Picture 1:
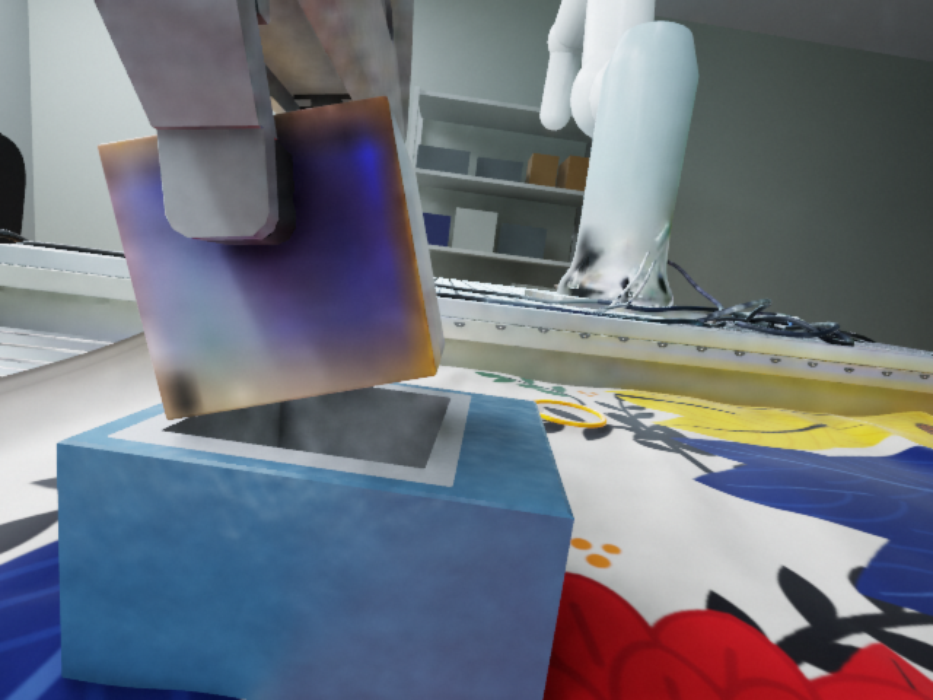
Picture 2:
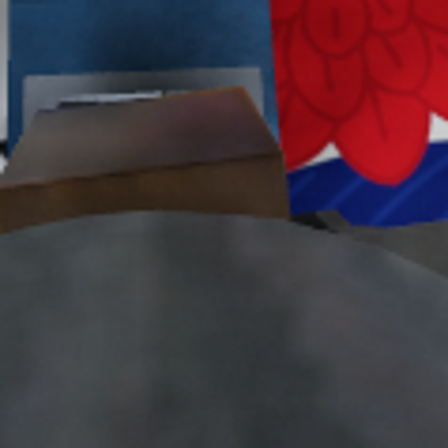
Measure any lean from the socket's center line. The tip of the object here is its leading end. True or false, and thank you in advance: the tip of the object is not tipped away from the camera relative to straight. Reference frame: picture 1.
True
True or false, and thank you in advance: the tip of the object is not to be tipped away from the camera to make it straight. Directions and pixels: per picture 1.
False
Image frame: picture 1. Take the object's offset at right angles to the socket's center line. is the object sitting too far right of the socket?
no
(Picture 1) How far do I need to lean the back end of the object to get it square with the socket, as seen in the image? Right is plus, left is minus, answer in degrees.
15°
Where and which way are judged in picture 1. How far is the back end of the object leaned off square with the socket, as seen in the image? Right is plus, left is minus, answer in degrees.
-15°
